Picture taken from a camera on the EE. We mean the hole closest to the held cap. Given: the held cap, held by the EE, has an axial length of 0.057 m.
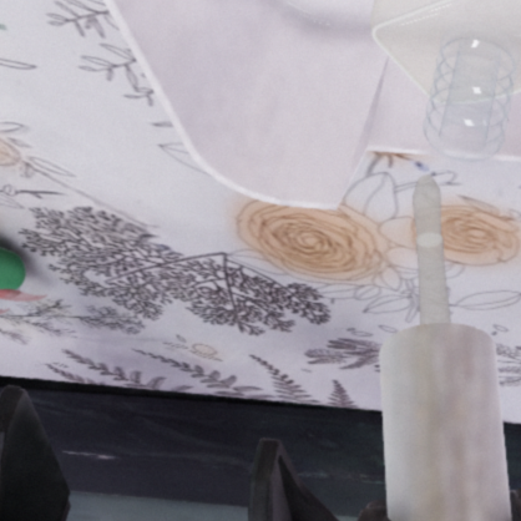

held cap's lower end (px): (425, 179)
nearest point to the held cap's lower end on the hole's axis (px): (457, 165)

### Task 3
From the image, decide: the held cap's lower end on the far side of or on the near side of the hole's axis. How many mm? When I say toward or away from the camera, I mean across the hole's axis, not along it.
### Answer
far side, 4.9 mm

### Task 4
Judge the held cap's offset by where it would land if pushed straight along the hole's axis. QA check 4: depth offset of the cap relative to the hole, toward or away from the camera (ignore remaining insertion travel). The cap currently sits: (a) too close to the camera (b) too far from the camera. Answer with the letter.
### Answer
b

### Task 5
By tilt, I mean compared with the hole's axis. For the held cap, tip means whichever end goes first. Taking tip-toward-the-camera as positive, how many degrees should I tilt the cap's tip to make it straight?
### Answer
3 degrees

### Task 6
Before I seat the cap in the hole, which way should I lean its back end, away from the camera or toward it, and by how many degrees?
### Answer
Away from the camera, by 3 degrees.
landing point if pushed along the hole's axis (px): (430, 153)

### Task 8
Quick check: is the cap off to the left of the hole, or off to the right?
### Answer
It's off to the left.
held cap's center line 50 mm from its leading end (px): (449, 513)
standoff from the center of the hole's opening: 4.3 mm
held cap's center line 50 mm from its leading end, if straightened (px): (355, 512)
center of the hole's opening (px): (462, 139)
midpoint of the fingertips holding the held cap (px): (446, 481)

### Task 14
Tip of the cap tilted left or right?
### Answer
Left

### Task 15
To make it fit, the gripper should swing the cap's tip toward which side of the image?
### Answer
Right
